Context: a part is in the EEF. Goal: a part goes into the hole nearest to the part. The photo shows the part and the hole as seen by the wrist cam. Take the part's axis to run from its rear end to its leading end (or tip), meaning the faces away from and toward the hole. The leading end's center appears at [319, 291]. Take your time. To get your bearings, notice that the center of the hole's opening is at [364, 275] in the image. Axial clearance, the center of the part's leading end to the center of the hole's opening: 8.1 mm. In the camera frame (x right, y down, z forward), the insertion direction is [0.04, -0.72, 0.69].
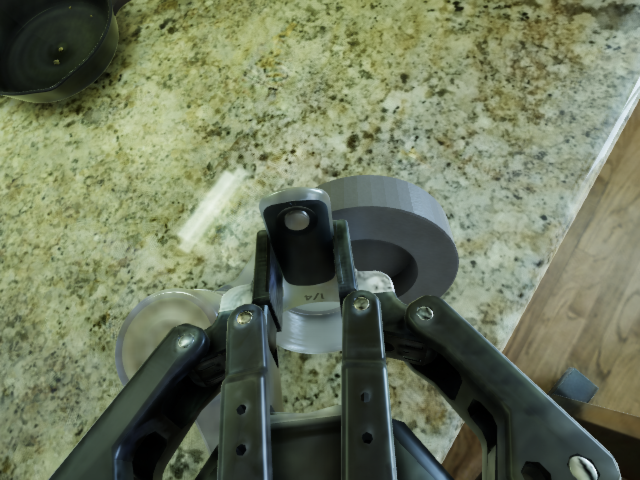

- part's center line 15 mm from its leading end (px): [321, 313]
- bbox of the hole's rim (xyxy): [312, 239, 418, 305]
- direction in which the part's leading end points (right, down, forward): [-0.06, -0.74, 0.67]
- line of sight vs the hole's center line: 52 degrees
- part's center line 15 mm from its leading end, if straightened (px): [318, 312]
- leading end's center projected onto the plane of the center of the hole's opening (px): [319, 280]
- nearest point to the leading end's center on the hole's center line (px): [365, 286]
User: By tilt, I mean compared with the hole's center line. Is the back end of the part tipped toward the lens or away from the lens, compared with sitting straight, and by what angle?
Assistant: Away from the lens, 2°
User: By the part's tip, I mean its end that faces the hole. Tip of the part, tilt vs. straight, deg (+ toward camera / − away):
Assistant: 2°
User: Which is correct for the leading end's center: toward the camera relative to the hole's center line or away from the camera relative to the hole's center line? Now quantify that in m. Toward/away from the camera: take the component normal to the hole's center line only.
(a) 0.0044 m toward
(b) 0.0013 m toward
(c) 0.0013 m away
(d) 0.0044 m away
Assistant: d
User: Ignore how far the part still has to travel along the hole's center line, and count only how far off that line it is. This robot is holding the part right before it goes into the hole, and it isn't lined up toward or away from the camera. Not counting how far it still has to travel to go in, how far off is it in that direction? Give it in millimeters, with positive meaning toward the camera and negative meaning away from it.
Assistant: -4.4 mm
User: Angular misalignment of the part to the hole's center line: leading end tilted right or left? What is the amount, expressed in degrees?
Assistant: 6 degrees left
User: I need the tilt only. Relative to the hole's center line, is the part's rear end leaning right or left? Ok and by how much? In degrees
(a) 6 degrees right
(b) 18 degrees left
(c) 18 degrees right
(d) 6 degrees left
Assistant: a
